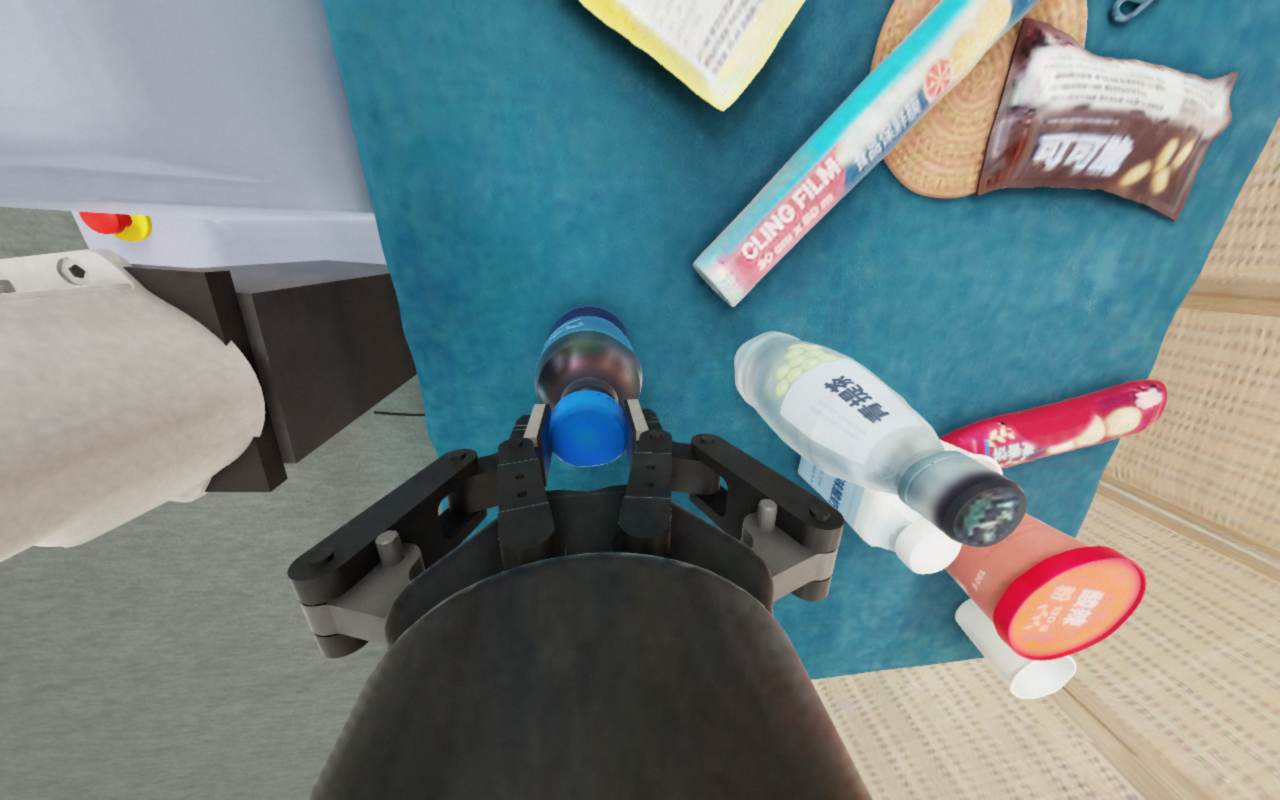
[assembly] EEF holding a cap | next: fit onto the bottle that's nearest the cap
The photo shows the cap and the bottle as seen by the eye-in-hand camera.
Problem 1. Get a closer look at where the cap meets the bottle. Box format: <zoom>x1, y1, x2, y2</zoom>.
<zoom>530, 360, 640, 470</zoom>
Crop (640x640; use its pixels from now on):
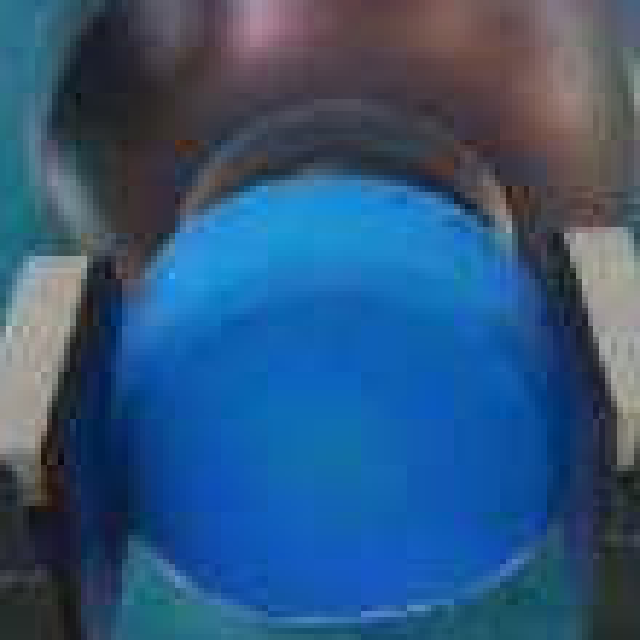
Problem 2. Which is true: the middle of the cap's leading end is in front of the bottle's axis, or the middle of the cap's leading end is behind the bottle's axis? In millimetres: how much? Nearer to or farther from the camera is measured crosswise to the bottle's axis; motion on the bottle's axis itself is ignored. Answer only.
1.9 mm behind
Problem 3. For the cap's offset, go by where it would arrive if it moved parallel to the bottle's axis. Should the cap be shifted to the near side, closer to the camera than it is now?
Yes
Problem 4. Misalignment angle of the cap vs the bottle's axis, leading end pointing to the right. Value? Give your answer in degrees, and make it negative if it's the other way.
-1
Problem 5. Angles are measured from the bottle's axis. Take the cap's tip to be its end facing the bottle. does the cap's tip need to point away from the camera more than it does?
yes
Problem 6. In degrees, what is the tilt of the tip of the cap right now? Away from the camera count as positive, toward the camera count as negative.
-7°
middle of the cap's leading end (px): (338, 366)
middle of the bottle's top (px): (344, 315)
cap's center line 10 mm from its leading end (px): (338, 435)
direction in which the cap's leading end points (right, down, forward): [-0.11, -0.47, 0.88]
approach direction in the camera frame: [-0.11, -0.37, 0.92]
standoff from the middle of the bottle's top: 5.8 mm
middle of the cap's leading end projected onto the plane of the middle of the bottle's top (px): (339, 336)
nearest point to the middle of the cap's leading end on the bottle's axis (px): (343, 344)
